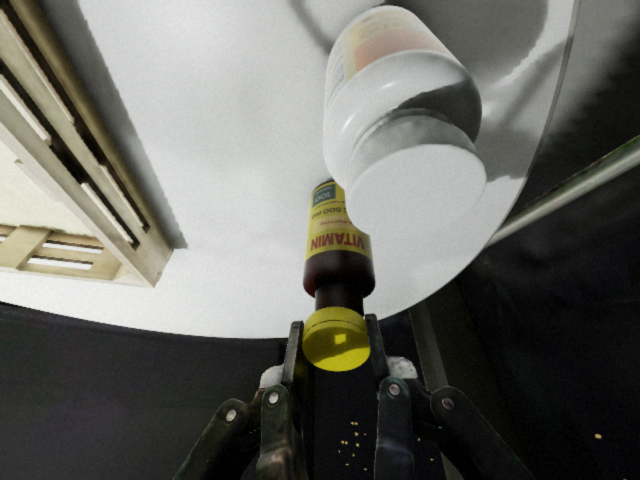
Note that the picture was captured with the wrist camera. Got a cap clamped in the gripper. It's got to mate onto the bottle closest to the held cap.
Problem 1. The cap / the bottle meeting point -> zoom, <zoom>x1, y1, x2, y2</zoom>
<zoom>280, 270, 390, 380</zoom>
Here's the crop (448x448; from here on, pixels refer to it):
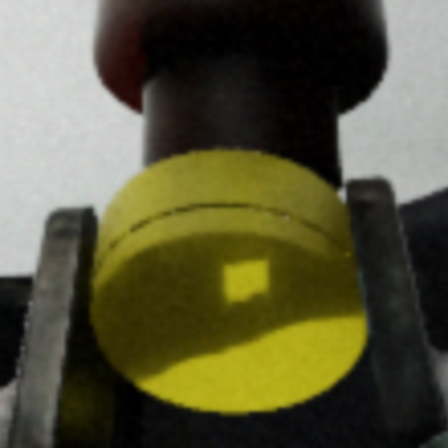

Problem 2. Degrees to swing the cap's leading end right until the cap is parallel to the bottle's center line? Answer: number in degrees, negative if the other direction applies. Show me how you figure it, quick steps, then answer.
Leading end at (228, 245)
10 mm back along its center line: (228, 302)
If it were straight, that would be at (228, 316)
The difference has a component of 0.3 px right
At about 6.89 px/mm, that's 0.3 / 6.89 = 0.0 mm
Its rear end leans asin(0.0 / 10) = 0° that way
Final answer: 0

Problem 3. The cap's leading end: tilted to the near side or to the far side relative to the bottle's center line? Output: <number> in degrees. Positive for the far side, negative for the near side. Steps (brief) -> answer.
If it were straight, the cap would be seen about 76° from end-on
It's seen about 49° from end-on
Its rear end leans 76 - 49 = 27° to the near side, so its leading end points to the far side
Final answer: +27

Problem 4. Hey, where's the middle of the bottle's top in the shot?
(240, 185)

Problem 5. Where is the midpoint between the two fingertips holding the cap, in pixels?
(225, 228)

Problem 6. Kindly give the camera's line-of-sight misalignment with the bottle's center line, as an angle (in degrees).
72°

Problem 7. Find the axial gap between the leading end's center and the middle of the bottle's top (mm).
9.2 mm

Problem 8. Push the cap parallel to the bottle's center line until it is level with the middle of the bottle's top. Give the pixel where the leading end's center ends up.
(227, 185)
